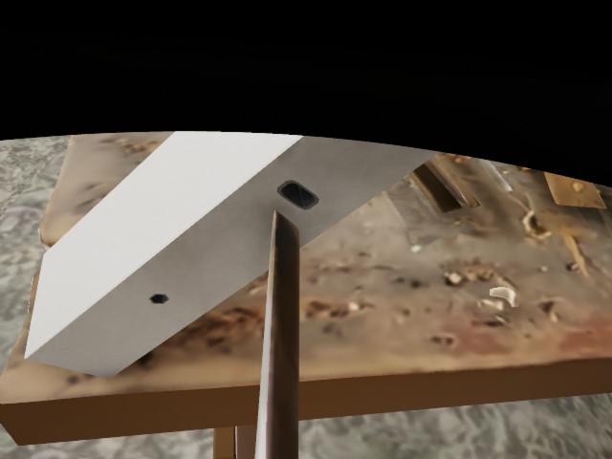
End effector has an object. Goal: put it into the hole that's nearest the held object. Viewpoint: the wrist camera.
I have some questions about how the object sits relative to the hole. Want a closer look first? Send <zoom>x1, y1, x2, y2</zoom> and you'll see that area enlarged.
<zoom>190, 120, 390, 320</zoom>
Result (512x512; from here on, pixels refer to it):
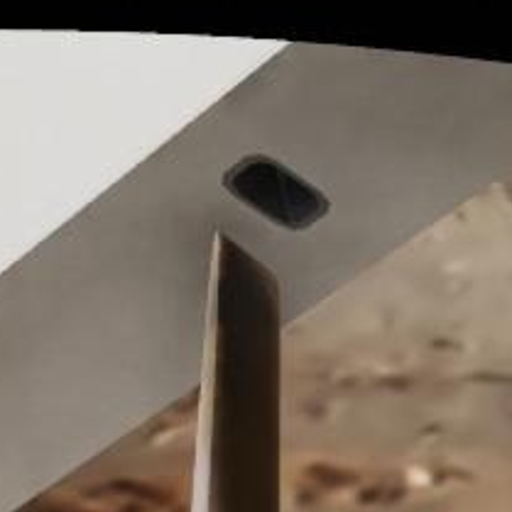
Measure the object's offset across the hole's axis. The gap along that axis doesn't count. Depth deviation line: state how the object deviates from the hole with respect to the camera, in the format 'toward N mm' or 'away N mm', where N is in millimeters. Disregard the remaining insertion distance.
toward 0.6 mm
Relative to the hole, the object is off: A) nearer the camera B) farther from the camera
A
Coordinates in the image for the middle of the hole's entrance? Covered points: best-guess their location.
(276, 193)
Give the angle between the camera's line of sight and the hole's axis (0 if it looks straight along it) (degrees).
46
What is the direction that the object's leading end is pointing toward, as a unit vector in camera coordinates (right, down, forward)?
[0.01, -0.75, 0.66]
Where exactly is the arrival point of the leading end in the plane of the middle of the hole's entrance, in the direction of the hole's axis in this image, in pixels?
(235, 198)
